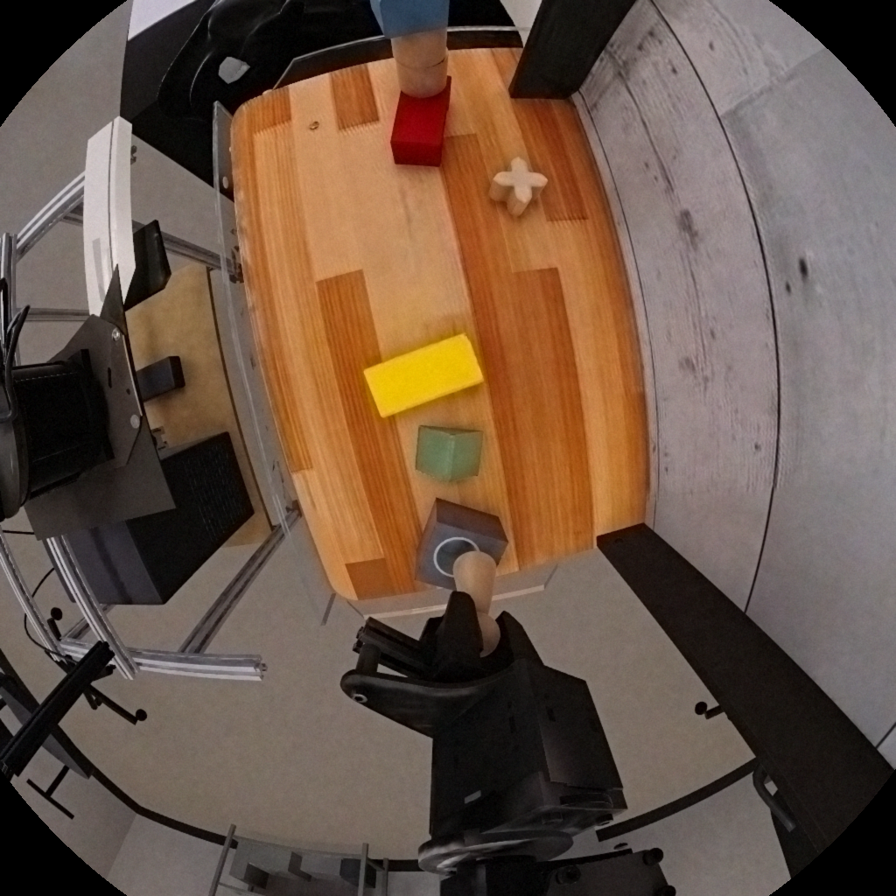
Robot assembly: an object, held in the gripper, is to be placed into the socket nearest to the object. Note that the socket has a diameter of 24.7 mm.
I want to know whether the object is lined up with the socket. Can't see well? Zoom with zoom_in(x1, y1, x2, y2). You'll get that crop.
zoom_in(390, 500, 540, 650)
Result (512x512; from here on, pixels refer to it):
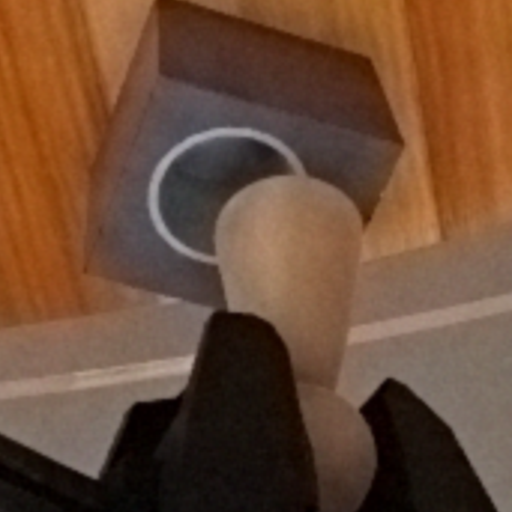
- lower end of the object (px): (289, 235)
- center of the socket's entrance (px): (229, 198)
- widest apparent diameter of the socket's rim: 143 px
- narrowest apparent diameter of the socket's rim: 120 px
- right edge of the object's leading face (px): (363, 227)
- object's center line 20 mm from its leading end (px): (291, 313)
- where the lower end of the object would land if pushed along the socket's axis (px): (278, 180)

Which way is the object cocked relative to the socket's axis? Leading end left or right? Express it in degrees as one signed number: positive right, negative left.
4.9

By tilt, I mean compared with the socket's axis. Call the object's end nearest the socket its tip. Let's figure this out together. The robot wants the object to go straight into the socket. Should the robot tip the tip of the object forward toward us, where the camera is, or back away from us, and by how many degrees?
Back away from us, 3.0 degrees.

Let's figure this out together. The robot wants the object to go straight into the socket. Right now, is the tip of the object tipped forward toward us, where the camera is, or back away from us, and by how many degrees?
Forward toward us, 3.0 degrees.

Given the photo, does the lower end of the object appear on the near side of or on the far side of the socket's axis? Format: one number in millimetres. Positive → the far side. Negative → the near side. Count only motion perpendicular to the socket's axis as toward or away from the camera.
-1.9

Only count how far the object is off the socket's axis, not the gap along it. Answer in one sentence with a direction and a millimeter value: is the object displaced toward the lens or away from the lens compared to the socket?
It is displaced 1.9 mm toward the lens.
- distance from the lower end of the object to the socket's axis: 9.0 mm
